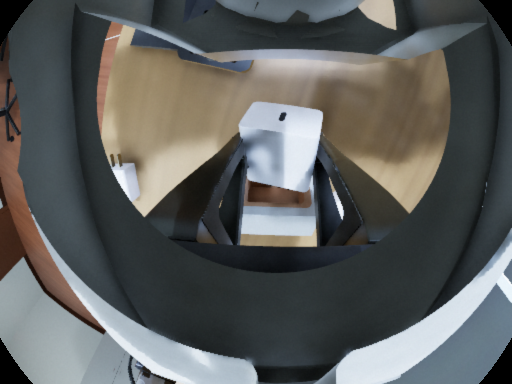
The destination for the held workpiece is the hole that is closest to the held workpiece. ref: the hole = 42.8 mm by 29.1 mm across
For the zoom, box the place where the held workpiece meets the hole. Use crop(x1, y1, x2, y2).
crop(200, 50, 360, 210)
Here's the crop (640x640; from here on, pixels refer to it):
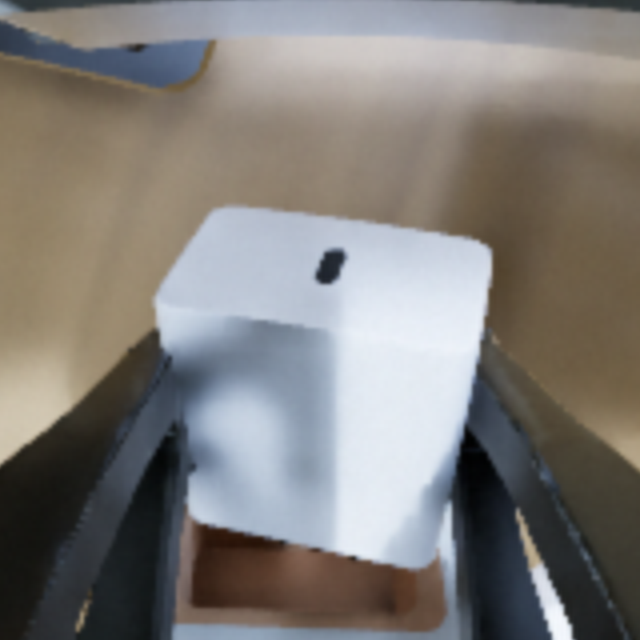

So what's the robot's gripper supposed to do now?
Tilt the held workpiece's tail end 3° right, pivoting on its leading end. Roll it 15° counterclockwise, as seen from its tail end. Move the held workpiece 4 mm left and 2 mm farther from the camera. Then slide it straight in.

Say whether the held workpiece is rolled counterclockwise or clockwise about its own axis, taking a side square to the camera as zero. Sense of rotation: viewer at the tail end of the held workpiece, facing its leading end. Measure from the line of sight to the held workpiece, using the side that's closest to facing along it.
clockwise

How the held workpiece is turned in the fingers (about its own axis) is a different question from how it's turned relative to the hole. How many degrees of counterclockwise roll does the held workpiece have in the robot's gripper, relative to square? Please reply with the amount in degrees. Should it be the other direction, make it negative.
-15
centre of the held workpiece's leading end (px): (322, 544)
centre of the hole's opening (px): (299, 544)
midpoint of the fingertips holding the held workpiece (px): (317, 360)
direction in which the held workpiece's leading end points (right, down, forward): [0.07, 0.58, 0.81]
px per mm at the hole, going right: 5.4
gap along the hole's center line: 3 mm
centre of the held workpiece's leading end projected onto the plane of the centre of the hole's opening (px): (321, 555)
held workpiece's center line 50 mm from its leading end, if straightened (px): (349, 319)
